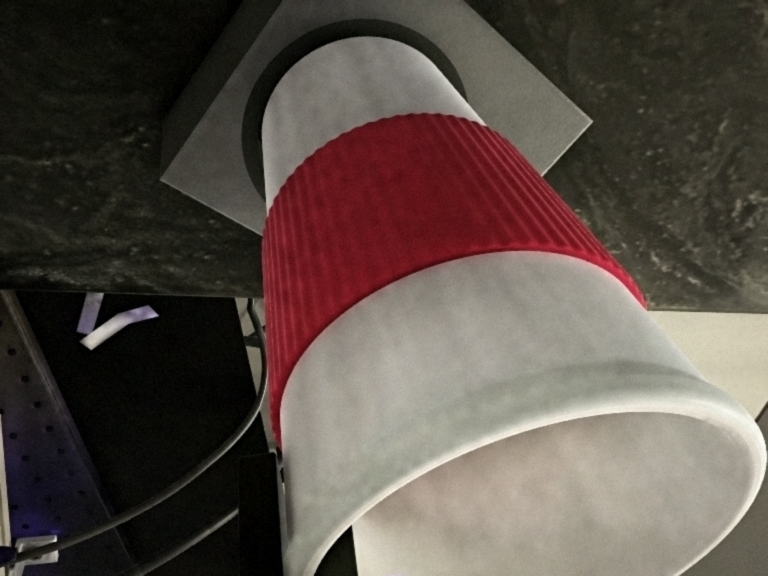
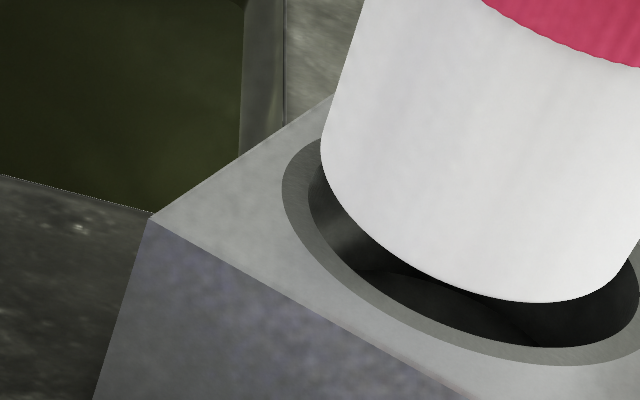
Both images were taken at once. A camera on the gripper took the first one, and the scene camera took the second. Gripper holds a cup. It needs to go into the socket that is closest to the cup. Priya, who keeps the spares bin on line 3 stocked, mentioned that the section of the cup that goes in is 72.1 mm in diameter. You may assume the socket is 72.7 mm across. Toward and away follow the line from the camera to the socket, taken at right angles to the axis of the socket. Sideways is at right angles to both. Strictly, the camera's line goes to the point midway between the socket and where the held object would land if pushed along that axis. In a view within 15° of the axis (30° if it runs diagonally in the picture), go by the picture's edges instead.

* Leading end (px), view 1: (359, 131)
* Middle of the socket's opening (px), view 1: (359, 139)
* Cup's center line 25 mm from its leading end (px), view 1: (374, 168)
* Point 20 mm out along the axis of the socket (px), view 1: (370, 162)
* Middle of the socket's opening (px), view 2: (475, 238)
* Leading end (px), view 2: (473, 194)
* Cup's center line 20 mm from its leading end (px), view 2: (507, 119)
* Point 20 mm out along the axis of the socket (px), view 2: (507, 158)
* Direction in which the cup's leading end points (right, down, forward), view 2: [-0.31, 0.76, 0.57]
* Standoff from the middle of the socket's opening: 6.8 mm
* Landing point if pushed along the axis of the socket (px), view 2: (462, 221)
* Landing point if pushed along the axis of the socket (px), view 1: (355, 123)
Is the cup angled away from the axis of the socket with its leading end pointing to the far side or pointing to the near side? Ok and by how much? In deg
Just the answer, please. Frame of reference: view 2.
5 deg to the far side
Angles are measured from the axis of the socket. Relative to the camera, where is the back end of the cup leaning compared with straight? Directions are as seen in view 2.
Toward the camera
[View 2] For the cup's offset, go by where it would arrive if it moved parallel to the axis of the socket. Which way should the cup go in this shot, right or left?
It should go right.
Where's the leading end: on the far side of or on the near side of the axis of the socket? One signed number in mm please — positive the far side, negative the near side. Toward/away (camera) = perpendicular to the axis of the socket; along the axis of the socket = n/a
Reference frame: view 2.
4.8
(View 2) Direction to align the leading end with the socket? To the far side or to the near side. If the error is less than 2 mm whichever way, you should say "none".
Near side
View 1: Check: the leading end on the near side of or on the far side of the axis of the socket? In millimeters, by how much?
6.0 mm to the near side
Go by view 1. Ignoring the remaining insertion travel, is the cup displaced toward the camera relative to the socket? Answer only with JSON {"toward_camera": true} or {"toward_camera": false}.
{"toward_camera": true}
